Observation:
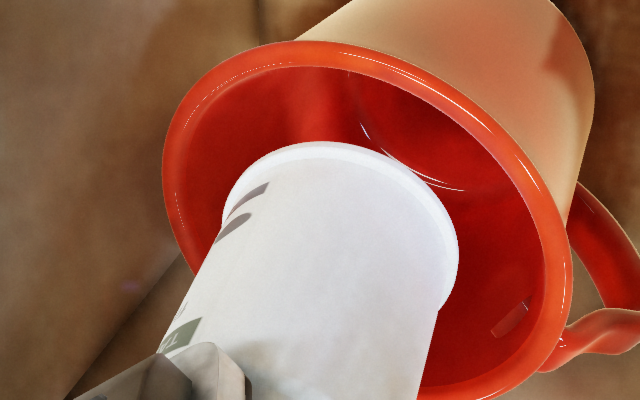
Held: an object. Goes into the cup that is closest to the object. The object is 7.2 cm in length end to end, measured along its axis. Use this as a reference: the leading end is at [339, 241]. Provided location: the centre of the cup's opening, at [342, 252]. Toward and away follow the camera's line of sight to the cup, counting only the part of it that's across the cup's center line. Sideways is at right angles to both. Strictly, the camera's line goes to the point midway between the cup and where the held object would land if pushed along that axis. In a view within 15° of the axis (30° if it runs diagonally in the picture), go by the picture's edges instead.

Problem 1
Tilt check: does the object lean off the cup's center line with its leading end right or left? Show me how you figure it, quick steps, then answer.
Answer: Leading end at [339, 241]
30 mm back along its center line: [297, 351]
If it were straight, that would be at [263, 346]
The difference has a component of 30.1 px right
At about 6.18 px/mm, that's 30.1 / 6.18 = 4.9 mm
Its rear end leans asin(4.9 / 30) = 9° that way, so its leading end points left
Answer: left

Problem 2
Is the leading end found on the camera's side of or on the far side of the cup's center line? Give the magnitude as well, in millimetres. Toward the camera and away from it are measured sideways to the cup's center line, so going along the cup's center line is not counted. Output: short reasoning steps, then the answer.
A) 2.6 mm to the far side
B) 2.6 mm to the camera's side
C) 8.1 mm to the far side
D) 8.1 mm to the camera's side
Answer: Leading end at [339, 241], cup at [342, 252]
Gap along the axis ≈ 5.9 mm
Pushed straight in, it lands at [352, 224]
Its miss has a component of 28.5 px towards the camera
Scale that way ≈ 3.54 px/mm
Offset = 28.5 / 3.54 = 8.1 mm
Answer: D

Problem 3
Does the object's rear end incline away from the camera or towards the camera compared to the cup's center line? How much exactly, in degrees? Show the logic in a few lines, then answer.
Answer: Leading end at [339, 241]
30 mm back along its center line: [297, 351]
If it were straight, that would be at [263, 346]
The difference has a component of 12.9 px towards the camera
At about 3.68 px/mm, that's 12.9 / 3.68 = 3.5 mm
Its rear end leans asin(3.5 / 30) = 7° that way, so its leading end points away from the camera
Answer: towards, 7 deg

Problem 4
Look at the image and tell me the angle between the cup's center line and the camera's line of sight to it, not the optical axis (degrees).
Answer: 46 deg

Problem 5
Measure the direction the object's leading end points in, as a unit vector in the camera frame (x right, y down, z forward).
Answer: [0.25, -0.54, 0.80]

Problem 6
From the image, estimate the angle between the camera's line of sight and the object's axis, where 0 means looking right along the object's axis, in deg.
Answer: 39 deg

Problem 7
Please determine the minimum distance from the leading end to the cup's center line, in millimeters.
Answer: 8.3 mm
